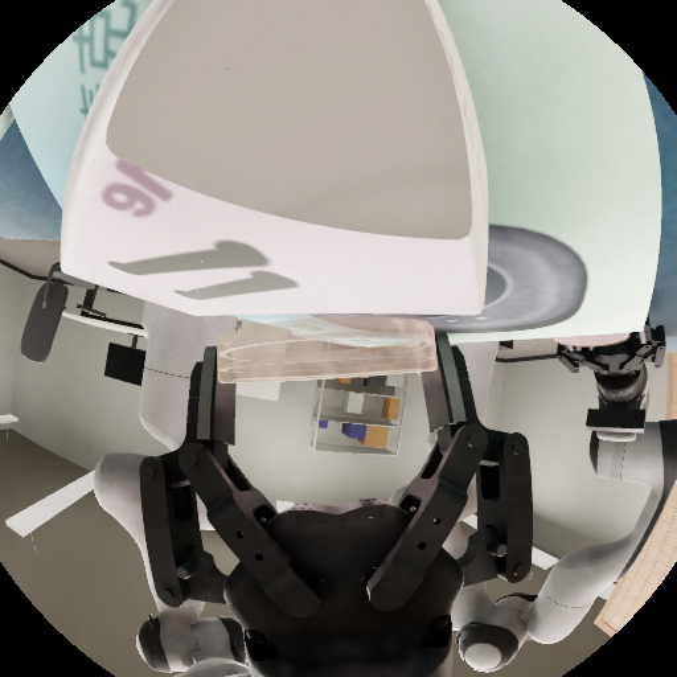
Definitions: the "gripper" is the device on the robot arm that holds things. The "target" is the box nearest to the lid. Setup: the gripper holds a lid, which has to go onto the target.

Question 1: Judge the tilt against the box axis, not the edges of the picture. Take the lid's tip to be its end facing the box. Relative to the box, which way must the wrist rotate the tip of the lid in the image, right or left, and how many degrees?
Right, 12 degrees

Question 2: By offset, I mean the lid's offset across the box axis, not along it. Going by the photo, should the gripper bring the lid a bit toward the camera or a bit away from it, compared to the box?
A bit toward the camera, 29.4 mm.
